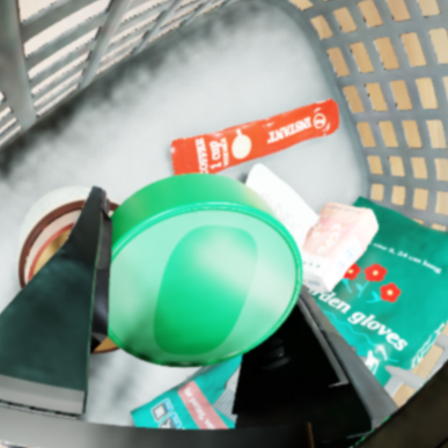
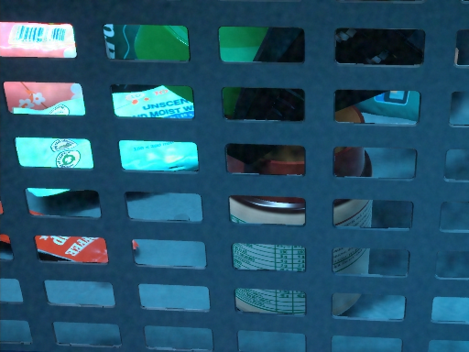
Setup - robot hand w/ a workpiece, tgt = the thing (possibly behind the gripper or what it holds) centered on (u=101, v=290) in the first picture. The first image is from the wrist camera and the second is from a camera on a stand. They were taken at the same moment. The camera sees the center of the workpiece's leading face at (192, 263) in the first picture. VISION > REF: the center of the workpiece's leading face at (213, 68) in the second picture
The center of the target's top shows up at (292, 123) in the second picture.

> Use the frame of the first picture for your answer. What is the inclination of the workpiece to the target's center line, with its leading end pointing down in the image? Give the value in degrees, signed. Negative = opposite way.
-15.0
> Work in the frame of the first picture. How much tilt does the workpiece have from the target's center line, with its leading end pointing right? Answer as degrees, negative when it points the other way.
16.6
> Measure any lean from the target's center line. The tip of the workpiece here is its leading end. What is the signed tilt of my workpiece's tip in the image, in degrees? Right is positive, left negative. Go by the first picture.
16.6°
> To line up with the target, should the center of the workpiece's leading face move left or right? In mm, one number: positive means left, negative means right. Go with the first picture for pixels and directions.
28.9
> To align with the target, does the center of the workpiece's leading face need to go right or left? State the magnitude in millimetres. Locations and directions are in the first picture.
left, 28.9 mm
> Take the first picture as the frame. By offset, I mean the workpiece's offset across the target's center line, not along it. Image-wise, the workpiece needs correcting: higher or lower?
Lower
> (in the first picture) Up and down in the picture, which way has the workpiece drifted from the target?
Up
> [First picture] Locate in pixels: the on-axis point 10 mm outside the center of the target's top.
(107, 300)
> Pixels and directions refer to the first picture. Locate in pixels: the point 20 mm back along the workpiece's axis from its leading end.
(203, 300)
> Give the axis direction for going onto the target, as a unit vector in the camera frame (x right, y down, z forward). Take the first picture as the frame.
[-0.48, -0.20, 0.86]
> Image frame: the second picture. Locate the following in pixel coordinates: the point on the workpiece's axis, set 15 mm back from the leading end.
(226, 37)
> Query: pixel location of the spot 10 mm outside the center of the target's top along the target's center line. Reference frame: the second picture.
(292, 102)
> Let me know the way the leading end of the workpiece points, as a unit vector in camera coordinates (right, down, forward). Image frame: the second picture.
[-0.35, 0.78, 0.52]
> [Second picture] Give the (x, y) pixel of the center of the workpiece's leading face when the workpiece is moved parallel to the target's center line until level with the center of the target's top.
(216, 115)
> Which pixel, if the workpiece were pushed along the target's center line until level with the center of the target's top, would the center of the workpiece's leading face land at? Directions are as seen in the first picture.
(167, 247)
